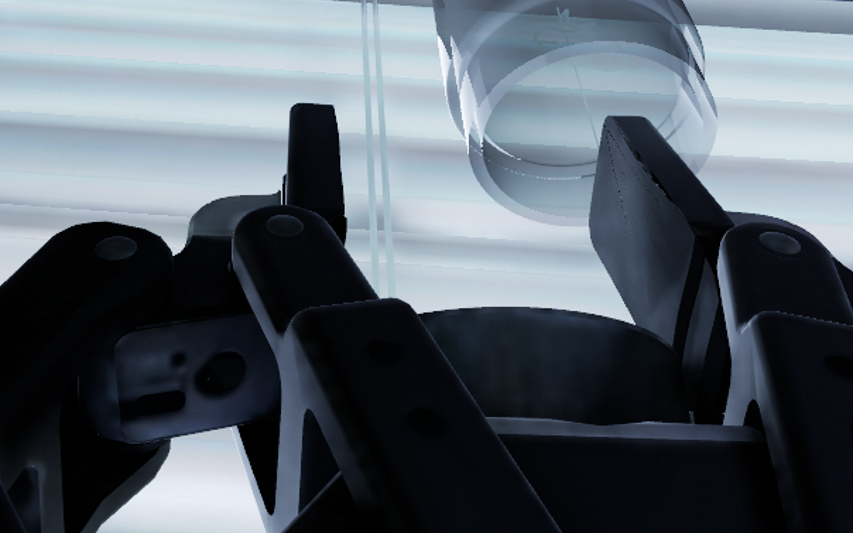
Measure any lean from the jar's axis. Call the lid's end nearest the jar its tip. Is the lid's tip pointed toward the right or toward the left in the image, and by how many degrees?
Toward the right, 6°
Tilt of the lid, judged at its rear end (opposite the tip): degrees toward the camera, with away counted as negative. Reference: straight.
-19°
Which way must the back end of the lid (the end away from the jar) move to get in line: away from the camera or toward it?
Toward it
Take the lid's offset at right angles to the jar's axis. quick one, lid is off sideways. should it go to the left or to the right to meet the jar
to the right
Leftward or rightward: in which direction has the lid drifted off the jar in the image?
Leftward
